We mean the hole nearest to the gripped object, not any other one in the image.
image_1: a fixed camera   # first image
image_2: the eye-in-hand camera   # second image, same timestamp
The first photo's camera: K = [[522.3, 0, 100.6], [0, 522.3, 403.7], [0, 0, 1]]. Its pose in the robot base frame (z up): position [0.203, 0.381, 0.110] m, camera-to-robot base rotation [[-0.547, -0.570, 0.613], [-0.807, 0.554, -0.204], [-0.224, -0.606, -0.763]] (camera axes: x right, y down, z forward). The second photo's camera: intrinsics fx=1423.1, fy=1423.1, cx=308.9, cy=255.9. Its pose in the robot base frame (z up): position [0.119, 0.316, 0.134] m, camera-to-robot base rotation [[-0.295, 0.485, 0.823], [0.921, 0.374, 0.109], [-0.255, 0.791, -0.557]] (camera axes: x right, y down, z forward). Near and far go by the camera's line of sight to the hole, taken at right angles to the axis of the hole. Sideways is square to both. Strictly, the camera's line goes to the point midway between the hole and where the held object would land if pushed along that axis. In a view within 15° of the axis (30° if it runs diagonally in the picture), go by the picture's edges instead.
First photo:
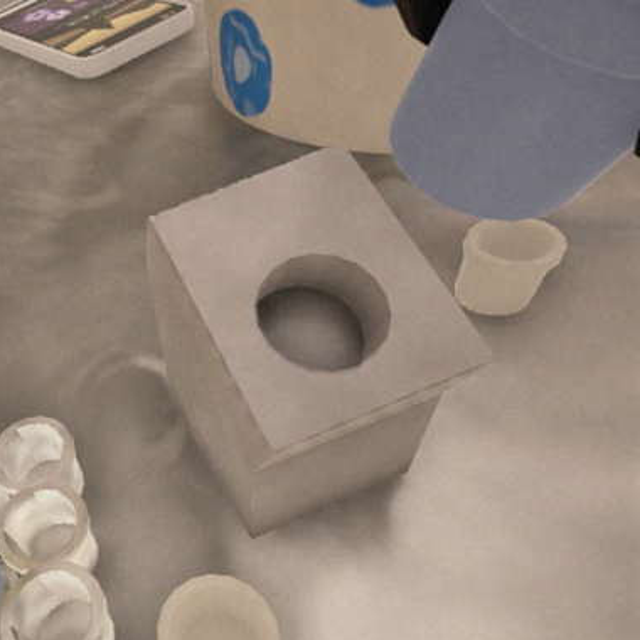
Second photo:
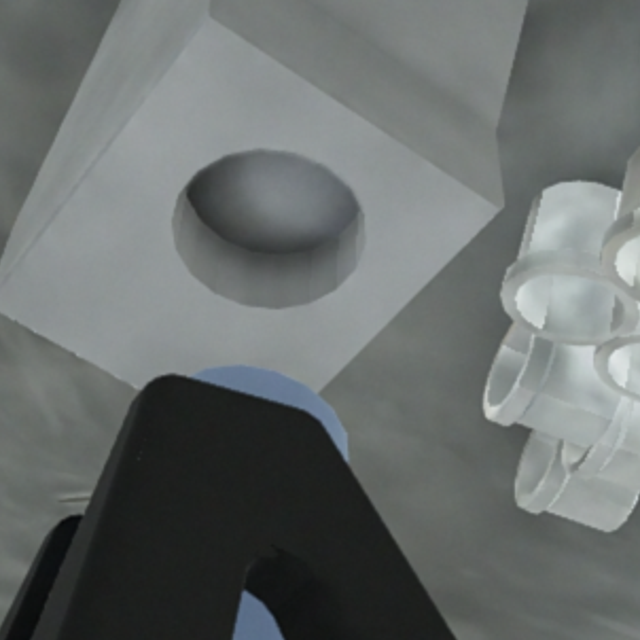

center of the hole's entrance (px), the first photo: (322, 310)
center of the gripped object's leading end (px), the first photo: (480, 151)
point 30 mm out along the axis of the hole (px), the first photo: (417, 172)
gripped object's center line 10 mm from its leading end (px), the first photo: (571, 38)
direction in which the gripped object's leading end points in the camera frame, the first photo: [0.01, 0.38, 0.92]
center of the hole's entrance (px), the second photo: (268, 232)
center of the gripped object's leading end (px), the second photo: (251, 438)
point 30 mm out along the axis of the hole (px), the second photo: (245, 425)
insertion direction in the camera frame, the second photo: [0.04, -0.59, 0.81]
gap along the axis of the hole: 35 mm
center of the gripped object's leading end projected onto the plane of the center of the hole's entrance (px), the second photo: (277, 205)
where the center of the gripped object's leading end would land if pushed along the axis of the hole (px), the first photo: (340, 325)

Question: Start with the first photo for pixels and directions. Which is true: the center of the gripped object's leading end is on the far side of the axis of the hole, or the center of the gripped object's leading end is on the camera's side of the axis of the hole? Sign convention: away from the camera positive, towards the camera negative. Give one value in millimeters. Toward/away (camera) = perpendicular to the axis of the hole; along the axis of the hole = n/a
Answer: -1

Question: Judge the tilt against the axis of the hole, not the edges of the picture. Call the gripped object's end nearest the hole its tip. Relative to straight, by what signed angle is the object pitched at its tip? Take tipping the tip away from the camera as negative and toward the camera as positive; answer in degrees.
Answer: +6°

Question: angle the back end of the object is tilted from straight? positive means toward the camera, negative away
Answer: -6°

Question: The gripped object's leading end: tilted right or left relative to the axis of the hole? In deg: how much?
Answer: 0 degrees

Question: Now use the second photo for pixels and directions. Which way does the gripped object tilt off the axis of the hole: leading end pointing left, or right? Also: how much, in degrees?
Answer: 6 degrees right
